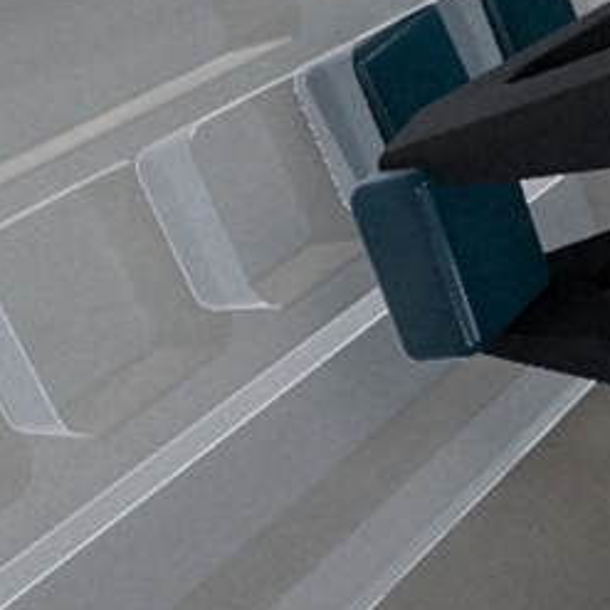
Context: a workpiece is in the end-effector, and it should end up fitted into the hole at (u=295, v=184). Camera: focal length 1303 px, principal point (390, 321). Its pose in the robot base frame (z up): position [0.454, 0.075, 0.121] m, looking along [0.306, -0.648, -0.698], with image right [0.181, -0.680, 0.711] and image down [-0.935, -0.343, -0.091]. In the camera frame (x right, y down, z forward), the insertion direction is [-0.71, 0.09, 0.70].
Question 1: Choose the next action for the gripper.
Swing the workpiece's back end 8° nearer to the camera, pivoting on its leading end. Move the workpiece 9.5 mm toward the top of the picture and 5.2 mm nearer to the camera. Then slide it straight in.
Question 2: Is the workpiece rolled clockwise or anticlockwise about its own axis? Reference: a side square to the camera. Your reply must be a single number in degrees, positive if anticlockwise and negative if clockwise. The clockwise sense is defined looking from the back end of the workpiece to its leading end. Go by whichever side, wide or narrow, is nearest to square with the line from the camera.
+17
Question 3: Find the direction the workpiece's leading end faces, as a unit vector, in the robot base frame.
[-0.06, 0.13, -0.99]
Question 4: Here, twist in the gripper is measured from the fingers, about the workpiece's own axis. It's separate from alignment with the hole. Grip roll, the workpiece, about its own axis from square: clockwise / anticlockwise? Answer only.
clockwise
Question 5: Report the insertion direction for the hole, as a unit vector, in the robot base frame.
[0.00, 0.00, -1.00]
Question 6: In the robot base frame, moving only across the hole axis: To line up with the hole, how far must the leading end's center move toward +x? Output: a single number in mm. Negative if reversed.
+5.3
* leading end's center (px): (416, 246)
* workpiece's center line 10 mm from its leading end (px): (493, 233)
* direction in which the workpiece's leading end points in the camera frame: [-0.80, 0.10, 0.59]
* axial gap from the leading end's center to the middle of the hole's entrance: 11.3 mm
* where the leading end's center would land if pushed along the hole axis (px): (345, 259)
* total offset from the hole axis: 10.9 mm
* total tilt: 8°
